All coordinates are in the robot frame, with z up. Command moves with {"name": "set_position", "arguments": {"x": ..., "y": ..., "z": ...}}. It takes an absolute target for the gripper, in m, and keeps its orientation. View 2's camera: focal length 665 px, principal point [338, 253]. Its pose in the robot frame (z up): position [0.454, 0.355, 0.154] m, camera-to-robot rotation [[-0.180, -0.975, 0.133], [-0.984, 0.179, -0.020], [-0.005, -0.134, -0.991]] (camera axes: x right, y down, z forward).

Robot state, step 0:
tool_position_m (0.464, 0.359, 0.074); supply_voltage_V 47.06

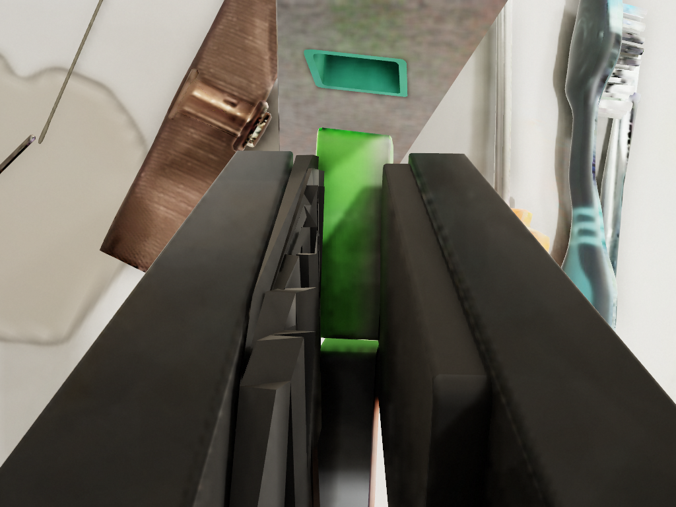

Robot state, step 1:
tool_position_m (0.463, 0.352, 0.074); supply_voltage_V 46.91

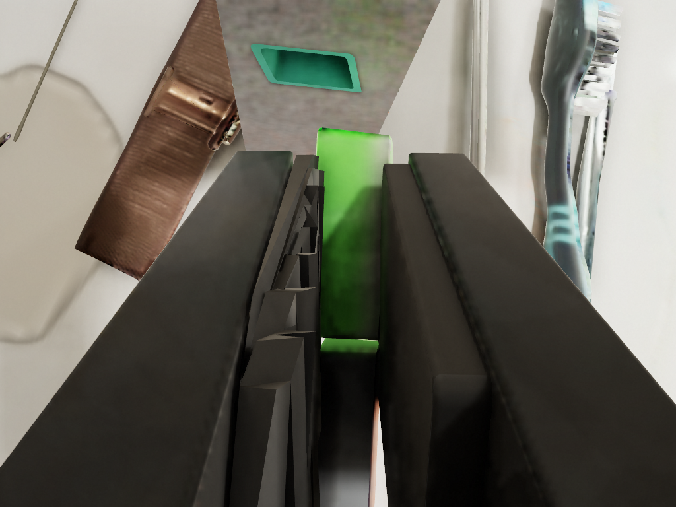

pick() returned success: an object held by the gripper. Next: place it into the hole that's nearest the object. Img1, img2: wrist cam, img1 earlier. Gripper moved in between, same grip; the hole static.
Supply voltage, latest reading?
46.91 V
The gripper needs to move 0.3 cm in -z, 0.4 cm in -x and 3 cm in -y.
{"name": "set_position", "arguments": {"x": 0.459, "y": 0.322, "z": 0.071}}
